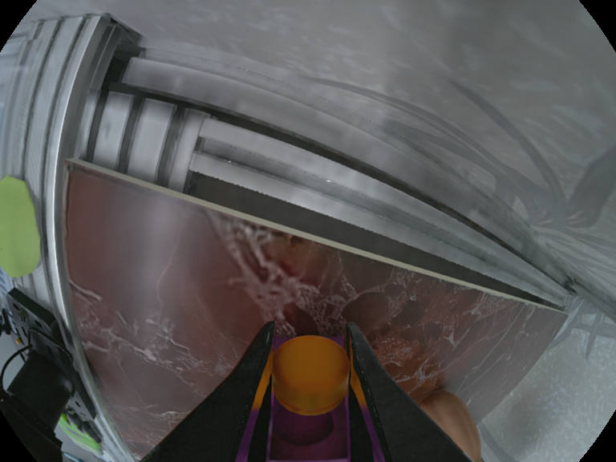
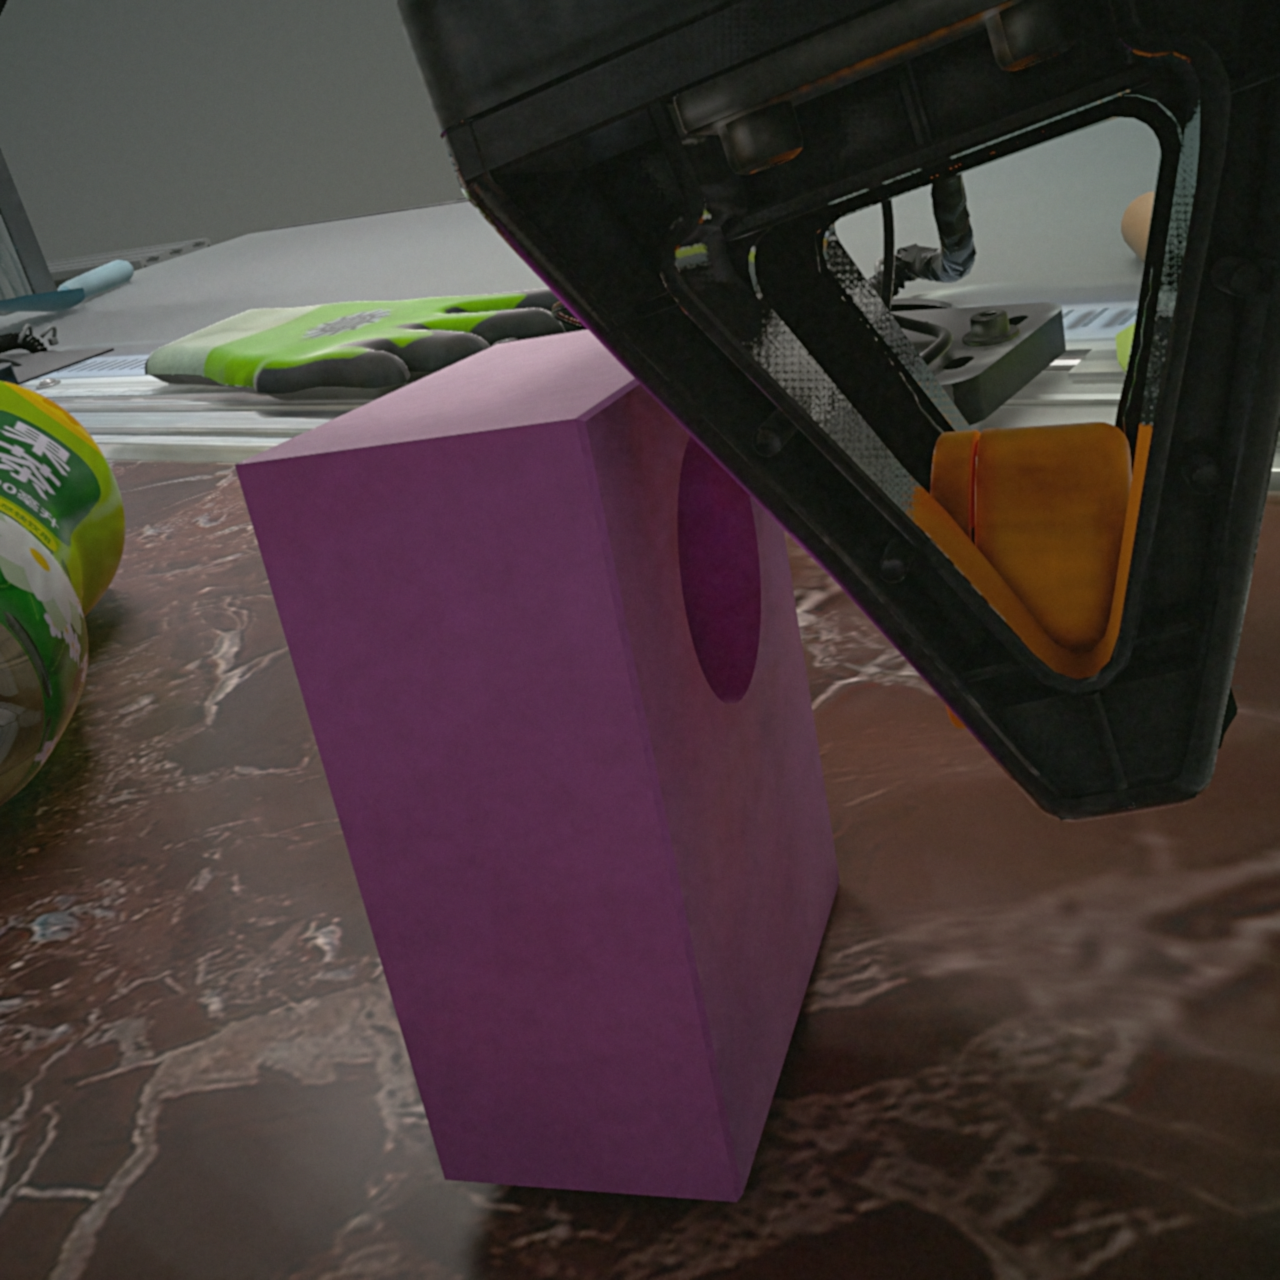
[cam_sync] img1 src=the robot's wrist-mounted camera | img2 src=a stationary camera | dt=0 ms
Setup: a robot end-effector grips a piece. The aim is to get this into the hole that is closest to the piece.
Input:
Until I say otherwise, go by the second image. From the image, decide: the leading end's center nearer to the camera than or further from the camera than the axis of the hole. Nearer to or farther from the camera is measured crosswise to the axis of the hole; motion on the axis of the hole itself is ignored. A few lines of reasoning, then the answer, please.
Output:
The second image: leading end at (950, 581), hole at (723, 562)
The first image: leading end at (310, 385), hole at (302, 417)
Let g be the gap along the axis, d the offset away from the second image's camera, and s the offset downward in the second image
s ≈ 4.1 mm
In the second image it looks 23.1 mm out along the axis: 0.96 g + 0.28 d = 23.1
In the first image it looks 3.4 mm across the axis (right is positive): -0.95 d + 0.31 s = 3.4
Solving: g = 24.7 mm, d = -2.2 mm
=> nearer
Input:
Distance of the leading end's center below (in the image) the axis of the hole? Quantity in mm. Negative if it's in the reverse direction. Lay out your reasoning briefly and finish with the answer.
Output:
Leading end at (950, 581), hole at (723, 562)
Gap along the axis ≈ 24.7 mm
Pushed straight in, it lands at (720, 600)
Its miss has a component of 37.5 px toward the bottom of the picture
Scale that way ≈ 9.08 px/mm
Offset = 37.5 / 9.08 = 4.1 mm
=> +4.1
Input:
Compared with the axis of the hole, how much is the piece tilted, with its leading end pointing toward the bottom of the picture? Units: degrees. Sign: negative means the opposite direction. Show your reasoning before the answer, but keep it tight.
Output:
Leading end at (950, 581)
10 mm back along its center line: (1050, 575)
If it were straight, that would be at (1050, 572)
The difference has a component of 2.6 px toward the bottom of the picture
At about 9.92 px/mm, that's 2.6 / 9.92 = 0.3 mm
Its rear end leans asin(0.3 / 10) = 2° that way, so its leading end points toward the top of the picture
=> -2
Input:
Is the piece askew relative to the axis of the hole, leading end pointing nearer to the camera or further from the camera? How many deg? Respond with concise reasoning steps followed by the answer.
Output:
If it were straight, the piece would be seen about 83° from end-on
It's seen about 83° from end-on
Its rear end leans 83 - 83 = 0°
=> 0°
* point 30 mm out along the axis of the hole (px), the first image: (301, 385)
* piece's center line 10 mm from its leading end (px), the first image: (310, 371)
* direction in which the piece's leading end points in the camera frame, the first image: [-0.01, 0.95, 0.31]
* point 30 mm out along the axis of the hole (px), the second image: (1001, 536)
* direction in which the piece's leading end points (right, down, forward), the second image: [-0.94, 0.04, 0.34]
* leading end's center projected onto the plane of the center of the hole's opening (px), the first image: (309, 411)
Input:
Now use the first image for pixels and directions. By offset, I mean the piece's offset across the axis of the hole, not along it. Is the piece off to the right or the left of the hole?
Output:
It's off to the right.
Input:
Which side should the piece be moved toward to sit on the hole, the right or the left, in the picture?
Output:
left
